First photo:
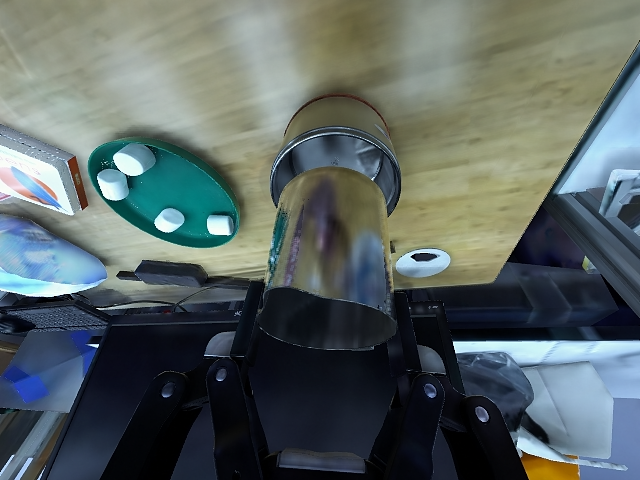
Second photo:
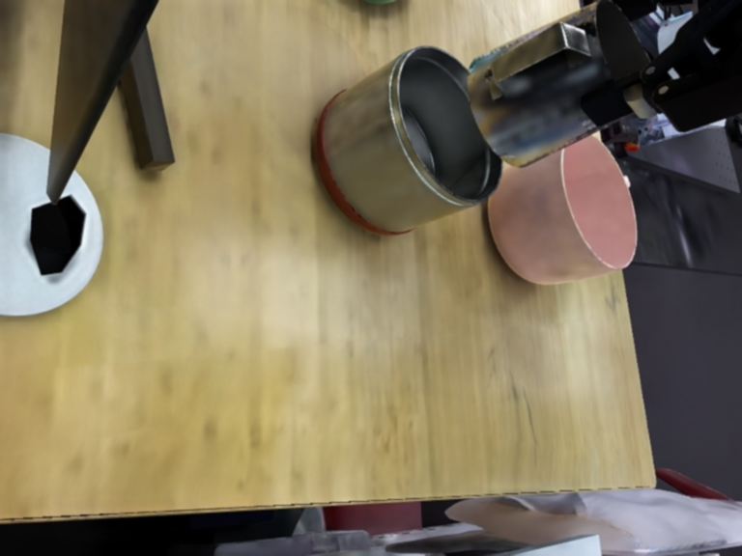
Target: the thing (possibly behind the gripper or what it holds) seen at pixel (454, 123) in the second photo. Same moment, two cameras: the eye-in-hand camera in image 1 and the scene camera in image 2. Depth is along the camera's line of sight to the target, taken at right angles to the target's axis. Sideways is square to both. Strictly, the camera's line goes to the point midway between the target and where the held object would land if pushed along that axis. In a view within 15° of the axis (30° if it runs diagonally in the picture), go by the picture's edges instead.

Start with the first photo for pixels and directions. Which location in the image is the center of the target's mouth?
(334, 197)
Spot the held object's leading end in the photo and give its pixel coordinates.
(331, 213)
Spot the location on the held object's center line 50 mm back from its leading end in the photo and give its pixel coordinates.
(328, 269)
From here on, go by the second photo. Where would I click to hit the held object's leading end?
(503, 111)
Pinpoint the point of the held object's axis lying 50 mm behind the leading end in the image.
(570, 79)
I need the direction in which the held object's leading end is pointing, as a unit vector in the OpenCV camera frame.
[-0.71, 0.24, 0.66]
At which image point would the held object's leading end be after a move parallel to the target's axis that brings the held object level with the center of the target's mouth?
(464, 130)
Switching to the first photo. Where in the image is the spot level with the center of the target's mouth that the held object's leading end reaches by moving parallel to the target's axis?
(332, 187)
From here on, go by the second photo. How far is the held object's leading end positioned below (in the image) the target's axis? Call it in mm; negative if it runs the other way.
7
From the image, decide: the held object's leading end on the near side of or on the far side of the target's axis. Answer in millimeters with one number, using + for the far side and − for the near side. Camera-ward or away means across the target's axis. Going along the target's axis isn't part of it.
8
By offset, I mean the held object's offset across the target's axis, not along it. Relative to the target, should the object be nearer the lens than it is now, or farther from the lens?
Nearer
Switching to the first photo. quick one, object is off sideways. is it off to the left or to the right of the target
to the left
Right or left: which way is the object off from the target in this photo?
It's off to the left.
